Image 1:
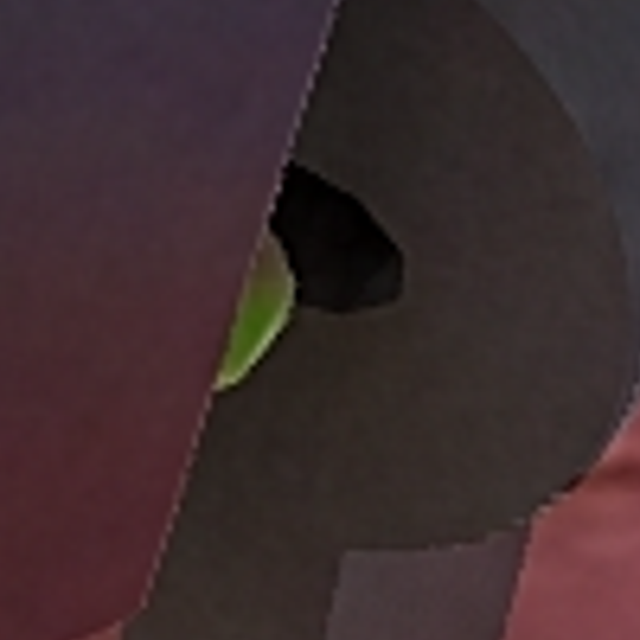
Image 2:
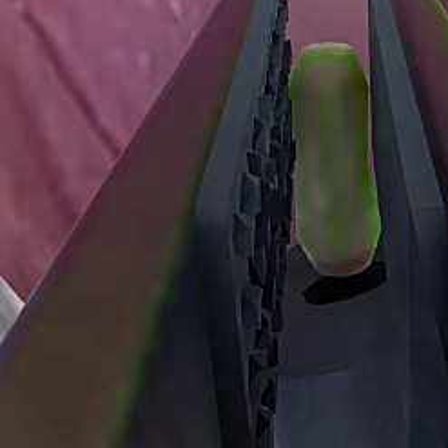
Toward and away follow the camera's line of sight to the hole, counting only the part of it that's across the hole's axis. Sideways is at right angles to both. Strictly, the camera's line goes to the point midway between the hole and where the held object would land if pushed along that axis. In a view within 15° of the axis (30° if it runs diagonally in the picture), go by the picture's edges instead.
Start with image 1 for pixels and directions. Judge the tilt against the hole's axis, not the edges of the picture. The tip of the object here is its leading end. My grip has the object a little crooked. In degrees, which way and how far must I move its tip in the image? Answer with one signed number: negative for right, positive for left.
16°

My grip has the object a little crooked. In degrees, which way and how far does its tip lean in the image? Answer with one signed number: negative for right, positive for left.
-16°

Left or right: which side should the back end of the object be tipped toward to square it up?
Right
